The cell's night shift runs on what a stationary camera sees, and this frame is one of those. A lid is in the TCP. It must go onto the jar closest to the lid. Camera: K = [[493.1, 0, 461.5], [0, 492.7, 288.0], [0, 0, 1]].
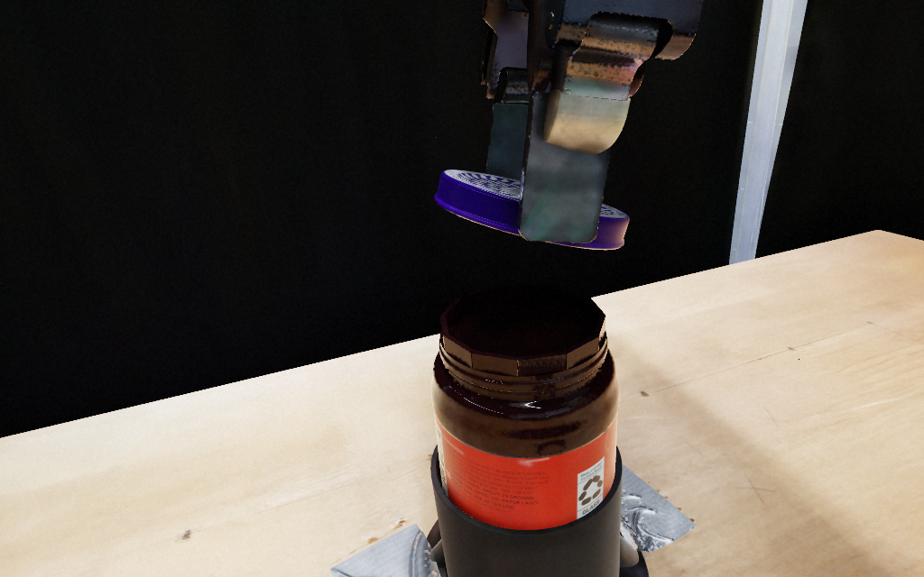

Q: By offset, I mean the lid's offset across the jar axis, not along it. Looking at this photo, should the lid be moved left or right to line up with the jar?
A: It should be moved left.
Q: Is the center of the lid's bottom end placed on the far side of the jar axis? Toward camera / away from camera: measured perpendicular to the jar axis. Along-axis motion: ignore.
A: yes
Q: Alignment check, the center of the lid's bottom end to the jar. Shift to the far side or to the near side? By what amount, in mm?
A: near side, 7 mm
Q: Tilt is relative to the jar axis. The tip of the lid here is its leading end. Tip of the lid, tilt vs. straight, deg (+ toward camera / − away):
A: 7°
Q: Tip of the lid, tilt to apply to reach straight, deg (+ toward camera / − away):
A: -7°
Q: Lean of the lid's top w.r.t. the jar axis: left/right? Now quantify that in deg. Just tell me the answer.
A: right, 16°
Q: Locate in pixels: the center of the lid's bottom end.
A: [527, 219]
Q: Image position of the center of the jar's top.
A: [520, 315]
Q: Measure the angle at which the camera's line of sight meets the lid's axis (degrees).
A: 81°
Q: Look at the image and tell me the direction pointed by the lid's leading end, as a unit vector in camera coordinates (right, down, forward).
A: [-0.21, 0.93, 0.31]
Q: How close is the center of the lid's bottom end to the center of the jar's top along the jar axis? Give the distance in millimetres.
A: 34 mm
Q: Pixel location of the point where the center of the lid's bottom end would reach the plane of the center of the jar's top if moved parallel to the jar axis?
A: [529, 307]
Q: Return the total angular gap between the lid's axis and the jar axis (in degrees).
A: 18°
